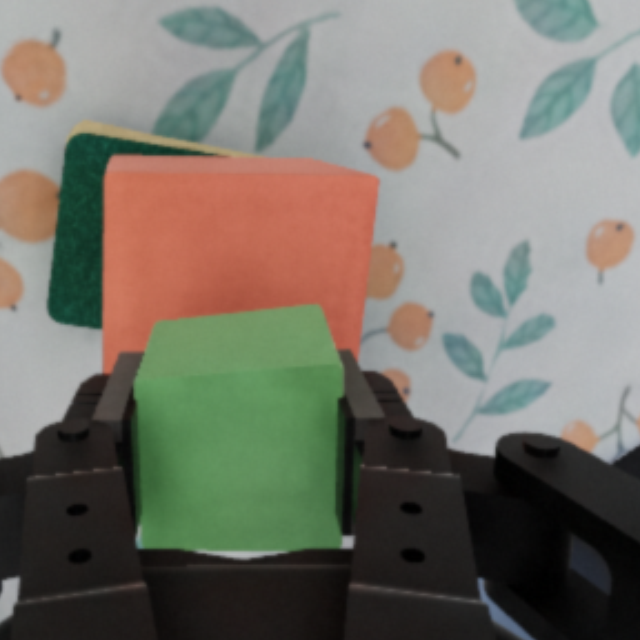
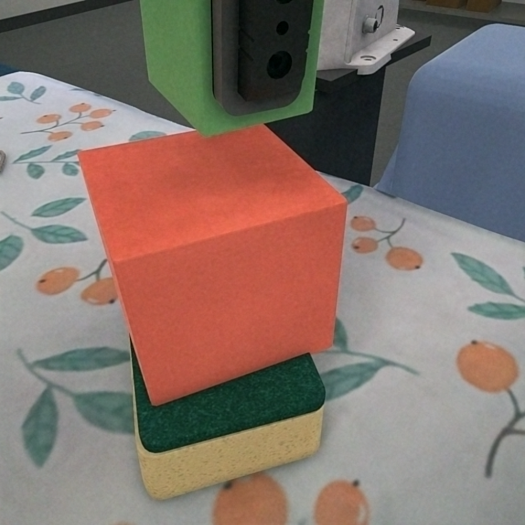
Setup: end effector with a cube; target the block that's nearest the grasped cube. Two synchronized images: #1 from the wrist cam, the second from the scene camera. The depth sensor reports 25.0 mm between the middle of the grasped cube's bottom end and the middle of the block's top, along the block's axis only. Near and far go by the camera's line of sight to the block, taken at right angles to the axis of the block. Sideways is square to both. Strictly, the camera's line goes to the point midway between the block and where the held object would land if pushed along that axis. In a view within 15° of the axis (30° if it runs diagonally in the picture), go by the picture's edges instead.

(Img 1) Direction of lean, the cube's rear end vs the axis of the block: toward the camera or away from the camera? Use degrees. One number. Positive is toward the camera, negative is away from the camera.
3.7
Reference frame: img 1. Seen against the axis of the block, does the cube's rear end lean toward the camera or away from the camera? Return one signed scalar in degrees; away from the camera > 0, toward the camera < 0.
-3.7
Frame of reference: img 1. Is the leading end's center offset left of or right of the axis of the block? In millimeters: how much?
Left, 7.4 mm
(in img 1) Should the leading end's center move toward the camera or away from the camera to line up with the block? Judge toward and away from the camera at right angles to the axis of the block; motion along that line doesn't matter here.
Toward
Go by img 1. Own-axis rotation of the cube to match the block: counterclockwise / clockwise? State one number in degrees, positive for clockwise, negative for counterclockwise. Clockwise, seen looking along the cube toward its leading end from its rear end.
3.2
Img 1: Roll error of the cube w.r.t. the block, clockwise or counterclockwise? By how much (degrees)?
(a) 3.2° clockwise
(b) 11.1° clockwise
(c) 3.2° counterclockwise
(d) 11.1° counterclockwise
c
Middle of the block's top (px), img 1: (237, 311)
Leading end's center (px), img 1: (238, 384)
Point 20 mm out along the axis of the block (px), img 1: (250, 334)
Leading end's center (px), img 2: (228, 96)
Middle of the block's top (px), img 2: (200, 173)
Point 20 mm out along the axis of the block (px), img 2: (193, 115)
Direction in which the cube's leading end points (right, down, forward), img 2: [-0.02, 0.69, 0.72]
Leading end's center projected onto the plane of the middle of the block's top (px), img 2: (233, 171)
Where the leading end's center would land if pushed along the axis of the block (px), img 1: (224, 349)
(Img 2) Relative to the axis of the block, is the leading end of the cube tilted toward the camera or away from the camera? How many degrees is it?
Away, 7.0°
